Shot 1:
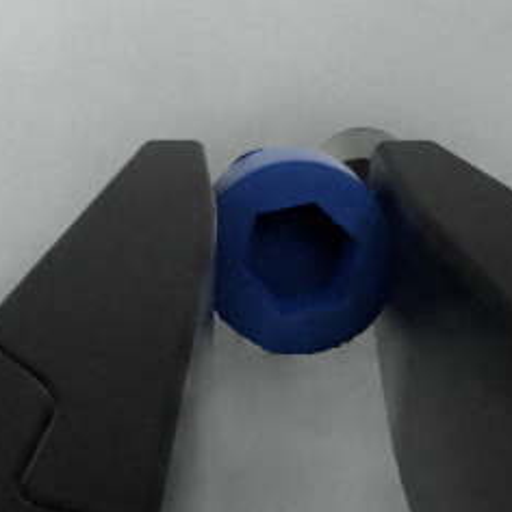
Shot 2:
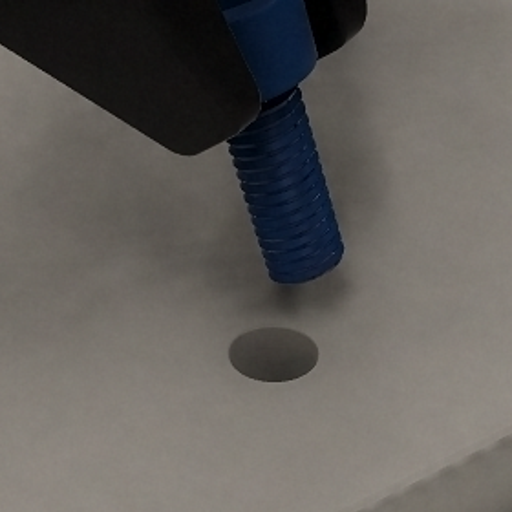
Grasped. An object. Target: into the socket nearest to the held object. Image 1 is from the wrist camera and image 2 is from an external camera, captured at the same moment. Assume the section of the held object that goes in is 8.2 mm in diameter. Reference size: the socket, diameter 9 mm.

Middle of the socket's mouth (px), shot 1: (363, 180)
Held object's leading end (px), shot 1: (267, 196)
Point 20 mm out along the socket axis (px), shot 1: (367, 134)
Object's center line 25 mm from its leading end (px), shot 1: (293, 248)
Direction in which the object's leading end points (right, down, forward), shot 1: [0.04, 0.01, 1.00]
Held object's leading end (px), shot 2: (307, 264)
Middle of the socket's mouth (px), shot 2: (273, 352)
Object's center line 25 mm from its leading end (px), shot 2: (239, 33)
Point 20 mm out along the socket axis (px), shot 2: (280, 181)
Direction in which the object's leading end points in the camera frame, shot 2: [0.33, 0.74, 0.58]
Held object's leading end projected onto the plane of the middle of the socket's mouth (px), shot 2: (304, 307)
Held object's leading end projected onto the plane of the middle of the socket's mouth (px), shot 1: (270, 206)
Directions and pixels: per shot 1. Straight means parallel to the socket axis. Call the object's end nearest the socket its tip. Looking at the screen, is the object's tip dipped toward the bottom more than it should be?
No
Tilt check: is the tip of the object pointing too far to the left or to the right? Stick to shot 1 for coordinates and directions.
left
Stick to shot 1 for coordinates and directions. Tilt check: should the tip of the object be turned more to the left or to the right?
right
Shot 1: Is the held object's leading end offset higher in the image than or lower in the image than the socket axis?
Lower
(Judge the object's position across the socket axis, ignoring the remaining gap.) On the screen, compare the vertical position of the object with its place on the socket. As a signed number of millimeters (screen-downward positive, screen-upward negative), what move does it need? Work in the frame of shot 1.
-2.1 mm
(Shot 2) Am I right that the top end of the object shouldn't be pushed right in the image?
No
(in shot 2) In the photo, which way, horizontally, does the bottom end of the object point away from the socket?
Right
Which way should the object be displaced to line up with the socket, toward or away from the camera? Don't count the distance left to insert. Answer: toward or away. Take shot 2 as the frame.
toward
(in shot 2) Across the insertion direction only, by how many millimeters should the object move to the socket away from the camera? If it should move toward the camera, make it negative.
-7.7 mm
